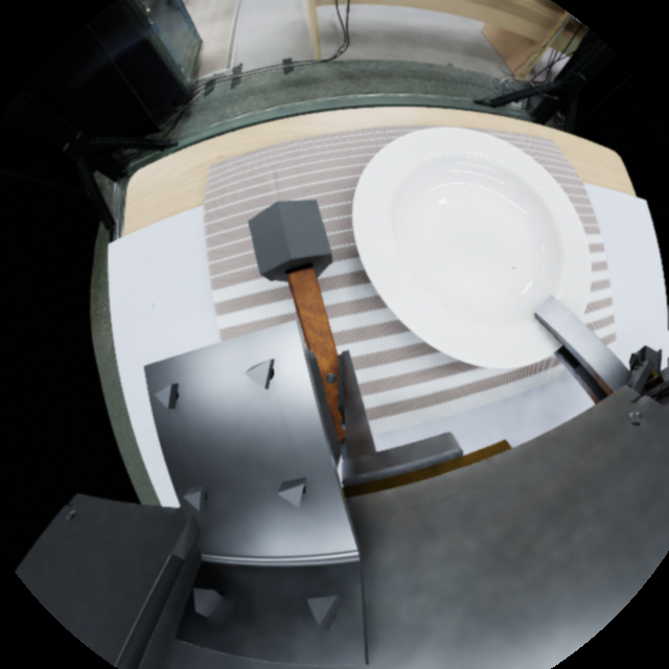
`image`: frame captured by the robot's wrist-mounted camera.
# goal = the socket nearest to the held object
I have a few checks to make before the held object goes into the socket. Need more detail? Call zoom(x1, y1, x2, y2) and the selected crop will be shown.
zoom(240, 240, 360, 360)
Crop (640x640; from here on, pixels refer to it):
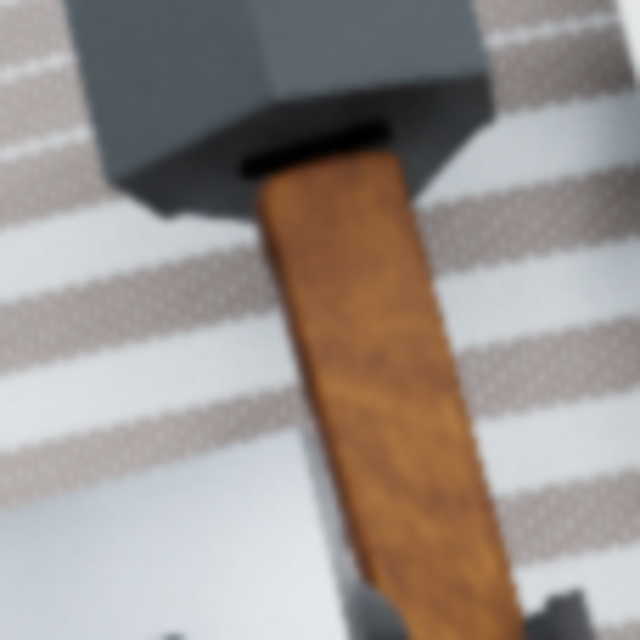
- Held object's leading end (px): [319, 169]
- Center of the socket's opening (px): [313, 150]
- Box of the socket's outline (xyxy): [238, 121, 392, 179]
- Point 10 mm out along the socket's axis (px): [337, 239]
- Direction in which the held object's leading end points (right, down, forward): [-0.28, -0.96, -0.01]
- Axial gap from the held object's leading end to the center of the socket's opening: 2.7 mm
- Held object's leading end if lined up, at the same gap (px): [319, 174]
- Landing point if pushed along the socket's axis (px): [312, 145]
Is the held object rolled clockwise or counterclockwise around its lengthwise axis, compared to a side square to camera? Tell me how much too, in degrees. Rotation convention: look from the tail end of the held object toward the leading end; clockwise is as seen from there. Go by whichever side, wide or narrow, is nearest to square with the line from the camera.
Clockwise, 3°
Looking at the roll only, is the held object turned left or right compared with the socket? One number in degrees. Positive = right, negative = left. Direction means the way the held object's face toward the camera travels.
8
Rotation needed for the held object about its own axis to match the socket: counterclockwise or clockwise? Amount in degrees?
Counterclockwise, 8°
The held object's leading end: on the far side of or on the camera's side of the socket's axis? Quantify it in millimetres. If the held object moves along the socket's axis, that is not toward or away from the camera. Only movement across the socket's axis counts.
Hard to tell from this view: somewhere between 5.0 mm to the camera's side and 6.0 mm to the far side. I'd look again from closer, or from another side.
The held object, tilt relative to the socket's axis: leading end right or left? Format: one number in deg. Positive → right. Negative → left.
-1
